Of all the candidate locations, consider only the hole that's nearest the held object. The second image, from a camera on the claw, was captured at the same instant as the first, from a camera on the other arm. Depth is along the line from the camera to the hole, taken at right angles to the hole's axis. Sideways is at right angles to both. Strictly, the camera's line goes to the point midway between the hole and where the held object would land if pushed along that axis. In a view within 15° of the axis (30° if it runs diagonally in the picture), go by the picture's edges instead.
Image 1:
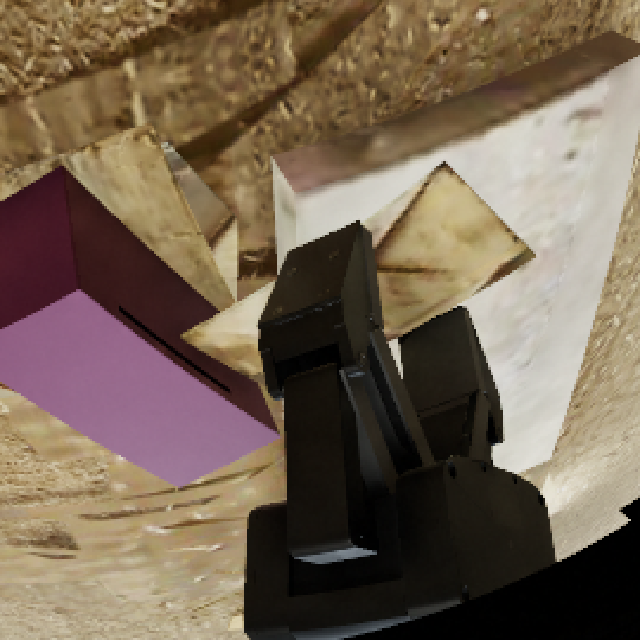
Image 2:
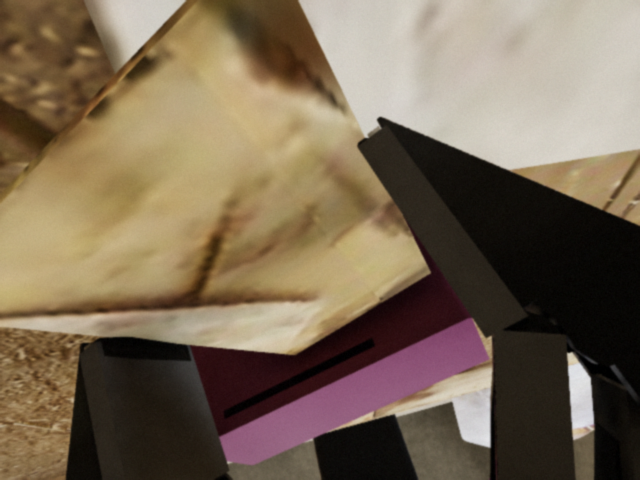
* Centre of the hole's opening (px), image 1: (178,354)
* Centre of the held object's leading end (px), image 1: (231,366)
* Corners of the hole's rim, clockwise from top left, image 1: (117,304), (229,389), (232,395), (119,311)
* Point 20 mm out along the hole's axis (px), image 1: (229,325)
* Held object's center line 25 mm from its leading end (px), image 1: (289,338)
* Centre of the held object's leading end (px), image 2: (358,313)
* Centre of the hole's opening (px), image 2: (295,380)
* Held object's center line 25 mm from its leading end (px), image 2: (328,298)
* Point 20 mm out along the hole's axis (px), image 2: (265,364)
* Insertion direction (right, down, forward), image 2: [0.46, 0.54, 0.71]
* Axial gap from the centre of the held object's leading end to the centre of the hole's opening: 3.7 mm
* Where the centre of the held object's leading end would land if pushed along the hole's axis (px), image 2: (362,317)
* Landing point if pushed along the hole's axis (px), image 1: (222,371)
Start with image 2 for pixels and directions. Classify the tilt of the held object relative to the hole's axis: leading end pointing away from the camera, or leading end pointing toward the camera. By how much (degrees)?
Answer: 6 degrees away
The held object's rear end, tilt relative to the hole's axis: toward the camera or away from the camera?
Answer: Toward
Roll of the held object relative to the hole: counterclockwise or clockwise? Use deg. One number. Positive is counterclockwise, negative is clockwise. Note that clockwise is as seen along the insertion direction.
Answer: 2
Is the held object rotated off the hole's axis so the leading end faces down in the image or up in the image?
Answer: Up
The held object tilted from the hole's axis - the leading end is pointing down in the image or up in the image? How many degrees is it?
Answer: 10 degrees up
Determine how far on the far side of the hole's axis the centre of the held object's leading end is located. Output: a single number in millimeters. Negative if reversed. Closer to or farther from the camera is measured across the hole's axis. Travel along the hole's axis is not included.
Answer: -9.5
